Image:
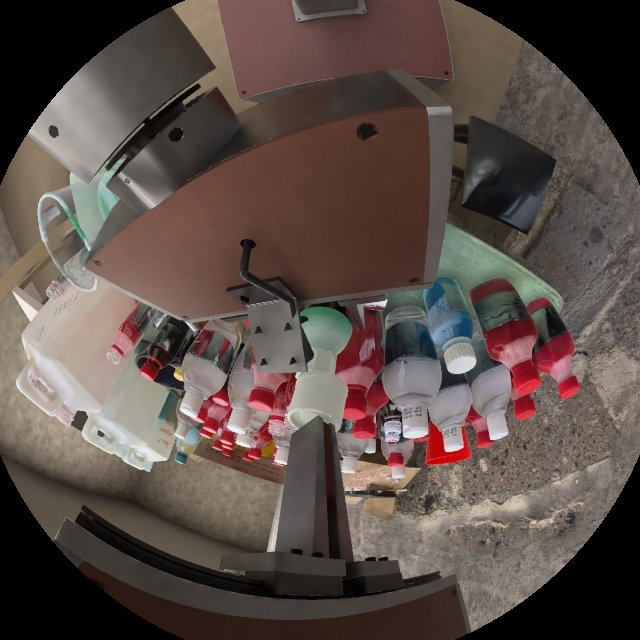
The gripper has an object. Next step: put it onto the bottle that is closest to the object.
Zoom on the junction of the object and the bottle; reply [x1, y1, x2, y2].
[260, 340, 370, 450]
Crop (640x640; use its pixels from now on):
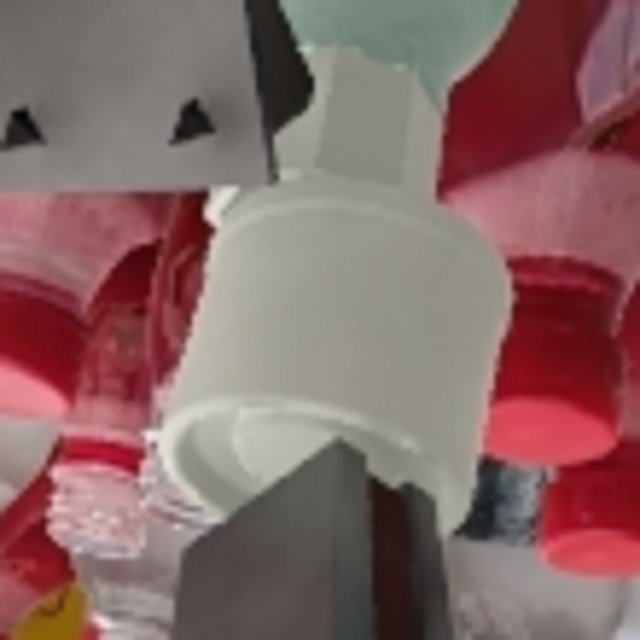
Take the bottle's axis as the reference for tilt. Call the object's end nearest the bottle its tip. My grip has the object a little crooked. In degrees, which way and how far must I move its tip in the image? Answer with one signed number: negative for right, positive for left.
3.9°
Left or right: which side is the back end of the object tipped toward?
Left
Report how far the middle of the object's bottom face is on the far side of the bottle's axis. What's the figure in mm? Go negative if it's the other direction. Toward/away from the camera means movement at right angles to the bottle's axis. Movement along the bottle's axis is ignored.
-11.9
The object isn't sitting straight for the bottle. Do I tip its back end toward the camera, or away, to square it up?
Away
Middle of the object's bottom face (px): (363, 269)
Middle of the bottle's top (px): (316, 229)
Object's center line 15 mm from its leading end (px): (334, 388)
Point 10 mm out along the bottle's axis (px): (302, 305)
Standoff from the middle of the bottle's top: 10.7 mm
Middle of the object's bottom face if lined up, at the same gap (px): (301, 311)
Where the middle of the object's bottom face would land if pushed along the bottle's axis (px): (376, 182)
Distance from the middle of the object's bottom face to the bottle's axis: 13.2 mm
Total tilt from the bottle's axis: 9.0°
